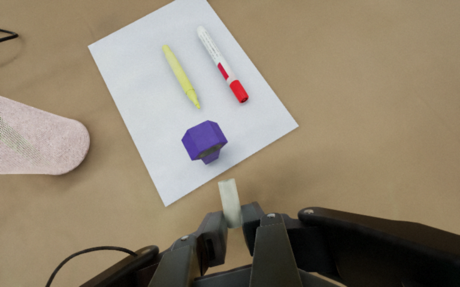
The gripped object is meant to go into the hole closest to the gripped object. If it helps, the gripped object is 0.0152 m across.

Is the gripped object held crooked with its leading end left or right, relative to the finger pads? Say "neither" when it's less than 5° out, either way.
neither
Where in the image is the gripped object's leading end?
(226, 180)
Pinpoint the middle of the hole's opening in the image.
(210, 151)
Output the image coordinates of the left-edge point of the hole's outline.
(200, 156)
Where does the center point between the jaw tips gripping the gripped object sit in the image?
(234, 218)
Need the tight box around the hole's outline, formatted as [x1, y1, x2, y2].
[200, 145, 220, 156]
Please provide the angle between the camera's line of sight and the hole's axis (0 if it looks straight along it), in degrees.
78
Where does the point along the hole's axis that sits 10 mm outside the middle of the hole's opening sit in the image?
(215, 160)
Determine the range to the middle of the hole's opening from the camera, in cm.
14.7 cm
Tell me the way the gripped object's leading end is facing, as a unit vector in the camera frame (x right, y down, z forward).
[-0.21, -0.97, 0.12]
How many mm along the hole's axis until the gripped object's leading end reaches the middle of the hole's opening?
30.8 mm
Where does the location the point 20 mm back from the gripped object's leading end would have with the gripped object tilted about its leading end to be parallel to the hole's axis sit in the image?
(237, 201)
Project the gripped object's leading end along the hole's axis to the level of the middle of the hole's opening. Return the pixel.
(210, 150)
